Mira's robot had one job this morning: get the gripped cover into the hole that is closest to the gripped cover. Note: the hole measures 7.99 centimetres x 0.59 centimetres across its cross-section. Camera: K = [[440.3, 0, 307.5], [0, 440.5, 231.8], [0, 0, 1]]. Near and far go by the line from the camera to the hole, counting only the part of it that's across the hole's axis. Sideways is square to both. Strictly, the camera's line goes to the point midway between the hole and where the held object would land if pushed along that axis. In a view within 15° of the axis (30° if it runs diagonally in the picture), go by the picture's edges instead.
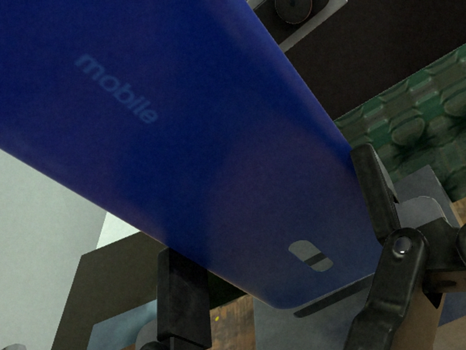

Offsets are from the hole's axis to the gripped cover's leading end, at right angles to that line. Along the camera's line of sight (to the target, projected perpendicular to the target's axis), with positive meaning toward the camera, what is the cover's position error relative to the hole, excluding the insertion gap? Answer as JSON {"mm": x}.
{"mm": 4}
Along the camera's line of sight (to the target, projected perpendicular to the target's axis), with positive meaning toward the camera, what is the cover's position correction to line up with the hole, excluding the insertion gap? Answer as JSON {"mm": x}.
{"mm": -4}
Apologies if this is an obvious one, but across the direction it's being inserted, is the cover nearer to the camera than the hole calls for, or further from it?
nearer
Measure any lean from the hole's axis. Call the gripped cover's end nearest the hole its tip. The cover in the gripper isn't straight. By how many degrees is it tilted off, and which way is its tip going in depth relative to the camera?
5.9°, tip away from the camera
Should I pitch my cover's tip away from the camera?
No.
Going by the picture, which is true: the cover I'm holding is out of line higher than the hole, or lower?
lower
